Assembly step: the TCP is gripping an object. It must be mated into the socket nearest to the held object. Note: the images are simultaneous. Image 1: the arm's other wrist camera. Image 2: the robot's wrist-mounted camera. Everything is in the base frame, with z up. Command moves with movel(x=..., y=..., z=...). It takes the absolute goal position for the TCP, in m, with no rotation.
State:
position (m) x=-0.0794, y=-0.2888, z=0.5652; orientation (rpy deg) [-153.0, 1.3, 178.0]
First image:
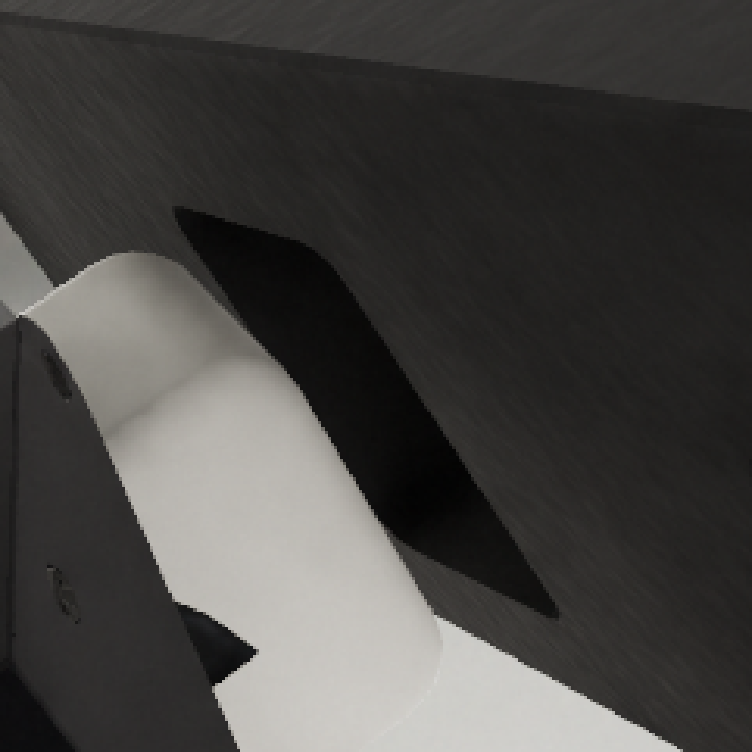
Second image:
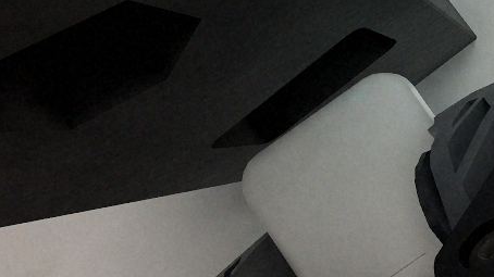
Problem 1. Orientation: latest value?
[-153.0, 1.3, 178.0]
